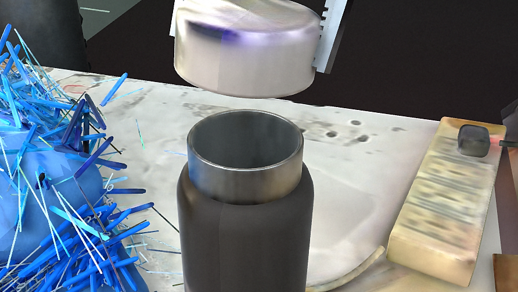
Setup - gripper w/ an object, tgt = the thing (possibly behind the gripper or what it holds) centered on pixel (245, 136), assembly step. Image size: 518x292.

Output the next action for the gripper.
Tilt the object's top 5.5° left, pivoting on its lower end. Shift the object 9.7 mm towards the camera. Then push it straight on.

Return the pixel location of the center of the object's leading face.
(244, 67)

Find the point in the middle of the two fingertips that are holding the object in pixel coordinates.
(247, 51)

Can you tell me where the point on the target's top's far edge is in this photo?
(245, 107)

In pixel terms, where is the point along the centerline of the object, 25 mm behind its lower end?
(249, 16)

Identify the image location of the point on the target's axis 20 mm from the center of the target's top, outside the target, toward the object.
(245, 101)

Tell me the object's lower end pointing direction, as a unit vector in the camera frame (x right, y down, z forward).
[-0.08, 0.84, 0.54]

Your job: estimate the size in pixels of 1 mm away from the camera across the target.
1.0

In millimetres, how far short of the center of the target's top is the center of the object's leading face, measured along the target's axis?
33.5 mm

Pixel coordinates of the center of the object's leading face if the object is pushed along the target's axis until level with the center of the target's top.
(244, 126)
